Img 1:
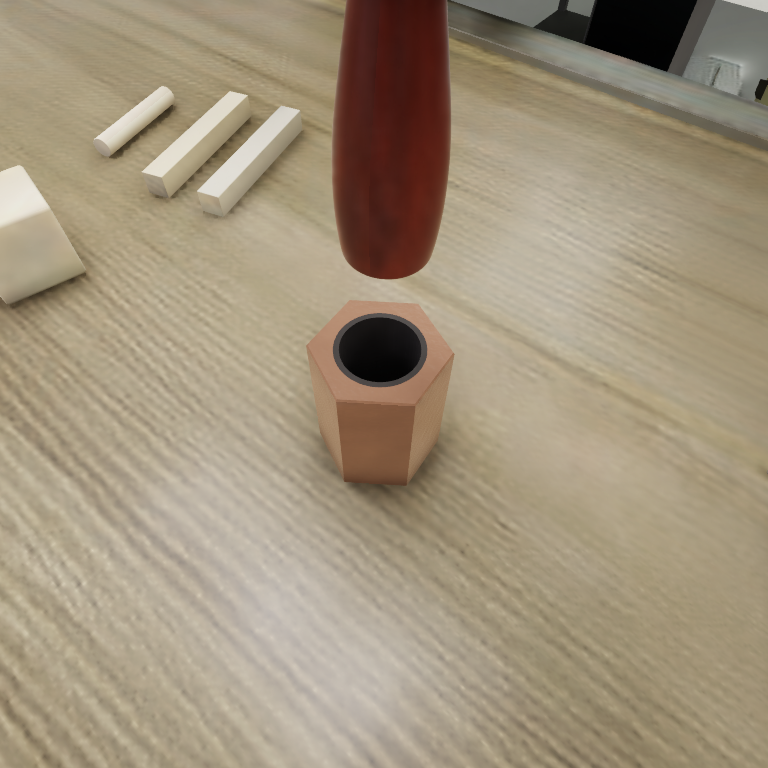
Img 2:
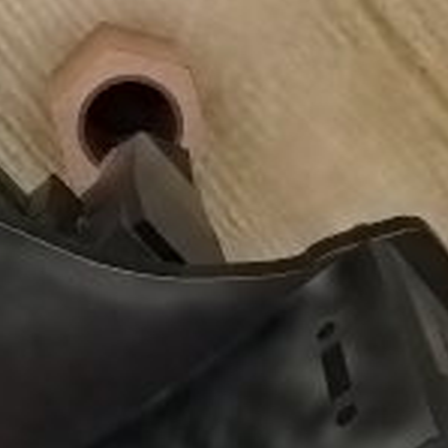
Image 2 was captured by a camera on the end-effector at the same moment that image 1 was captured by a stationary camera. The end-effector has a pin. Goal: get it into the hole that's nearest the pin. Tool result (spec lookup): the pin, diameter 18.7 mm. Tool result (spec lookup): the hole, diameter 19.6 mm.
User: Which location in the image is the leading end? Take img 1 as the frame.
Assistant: [387, 248]
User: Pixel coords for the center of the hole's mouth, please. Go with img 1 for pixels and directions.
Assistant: [380, 348]
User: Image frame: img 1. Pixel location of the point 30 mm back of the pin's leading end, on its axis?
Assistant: [393, 84]
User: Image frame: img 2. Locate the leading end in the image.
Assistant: [142, 181]
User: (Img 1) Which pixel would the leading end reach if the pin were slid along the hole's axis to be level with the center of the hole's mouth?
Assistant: [384, 358]
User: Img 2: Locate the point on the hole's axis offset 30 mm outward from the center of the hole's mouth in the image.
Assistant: [139, 160]
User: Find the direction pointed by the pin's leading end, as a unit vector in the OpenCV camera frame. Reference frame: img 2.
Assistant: [-0.15, -0.29, 0.95]
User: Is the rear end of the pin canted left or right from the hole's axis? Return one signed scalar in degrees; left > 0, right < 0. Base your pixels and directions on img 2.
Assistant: -0.5
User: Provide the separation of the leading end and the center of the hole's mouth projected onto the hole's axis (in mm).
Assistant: 33.3 mm
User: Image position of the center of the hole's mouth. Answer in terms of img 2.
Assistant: [130, 127]
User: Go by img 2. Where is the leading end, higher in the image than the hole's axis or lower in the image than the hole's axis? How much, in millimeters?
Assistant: Lower, 3.2 mm
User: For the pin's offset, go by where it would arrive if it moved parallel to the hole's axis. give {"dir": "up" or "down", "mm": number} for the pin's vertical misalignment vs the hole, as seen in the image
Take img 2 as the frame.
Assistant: {"dir": "down", "mm": 3.2}
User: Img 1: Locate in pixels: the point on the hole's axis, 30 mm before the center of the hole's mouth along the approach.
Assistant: [381, 251]
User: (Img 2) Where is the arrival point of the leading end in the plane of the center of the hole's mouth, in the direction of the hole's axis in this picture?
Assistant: [132, 141]
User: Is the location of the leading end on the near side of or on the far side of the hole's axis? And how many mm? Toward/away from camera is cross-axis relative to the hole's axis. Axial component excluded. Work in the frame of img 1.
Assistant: Near side, 3.0 mm
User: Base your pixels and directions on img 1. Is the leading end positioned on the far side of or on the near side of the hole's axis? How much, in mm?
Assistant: Near side, 3.0 mm
